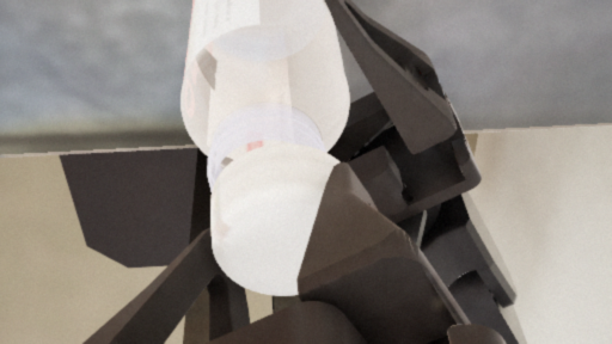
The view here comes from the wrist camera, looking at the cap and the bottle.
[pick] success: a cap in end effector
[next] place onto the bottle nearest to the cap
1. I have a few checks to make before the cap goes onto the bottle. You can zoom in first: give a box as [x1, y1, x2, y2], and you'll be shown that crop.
[160, 10, 420, 270]
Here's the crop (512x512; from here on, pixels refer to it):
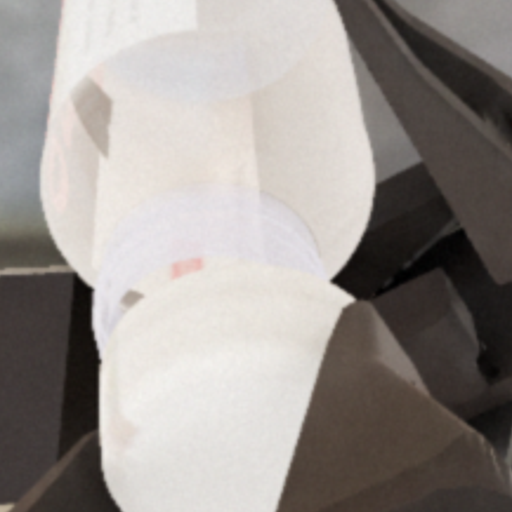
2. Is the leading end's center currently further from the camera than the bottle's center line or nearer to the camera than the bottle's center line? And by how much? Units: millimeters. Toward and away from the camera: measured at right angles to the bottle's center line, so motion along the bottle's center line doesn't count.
nearer, 0.1 mm
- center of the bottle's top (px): [214, 343]
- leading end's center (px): [245, 373]
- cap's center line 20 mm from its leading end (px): [250, 470]
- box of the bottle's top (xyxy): [99, 251, 329, 426]
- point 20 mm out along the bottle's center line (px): [218, 436]
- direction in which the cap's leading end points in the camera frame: [-0.06, -0.62, 0.78]
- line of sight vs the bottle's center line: 40°
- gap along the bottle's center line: 7.3 mm
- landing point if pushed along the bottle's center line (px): [243, 341]
